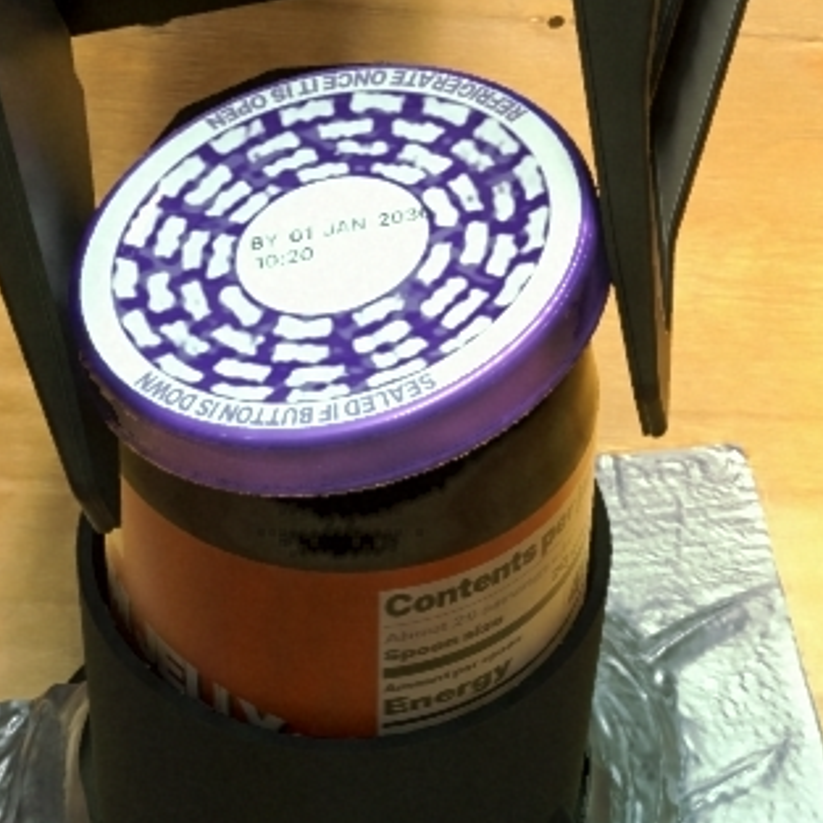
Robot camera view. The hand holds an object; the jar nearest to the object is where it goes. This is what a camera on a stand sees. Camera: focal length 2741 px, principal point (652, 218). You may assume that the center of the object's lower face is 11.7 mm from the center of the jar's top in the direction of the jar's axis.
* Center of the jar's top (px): (350, 199)
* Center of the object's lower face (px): (346, 290)
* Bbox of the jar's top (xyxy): [126, 61, 574, 355]
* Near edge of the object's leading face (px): (347, 495)
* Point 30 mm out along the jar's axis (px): (351, 21)
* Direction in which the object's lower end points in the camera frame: [0.14, 0.72, 0.68]
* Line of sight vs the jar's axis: 49°
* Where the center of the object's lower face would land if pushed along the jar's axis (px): (346, 358)

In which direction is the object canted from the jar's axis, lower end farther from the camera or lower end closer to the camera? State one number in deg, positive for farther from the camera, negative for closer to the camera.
1

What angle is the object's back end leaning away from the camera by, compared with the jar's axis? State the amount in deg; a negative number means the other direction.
-1

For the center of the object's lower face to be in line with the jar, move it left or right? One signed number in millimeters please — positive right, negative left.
0

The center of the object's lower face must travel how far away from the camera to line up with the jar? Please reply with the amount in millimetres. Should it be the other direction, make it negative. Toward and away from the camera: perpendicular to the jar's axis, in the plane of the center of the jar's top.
30

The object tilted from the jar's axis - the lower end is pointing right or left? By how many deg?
13° right

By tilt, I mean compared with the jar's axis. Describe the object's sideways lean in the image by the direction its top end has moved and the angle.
Left, 13°
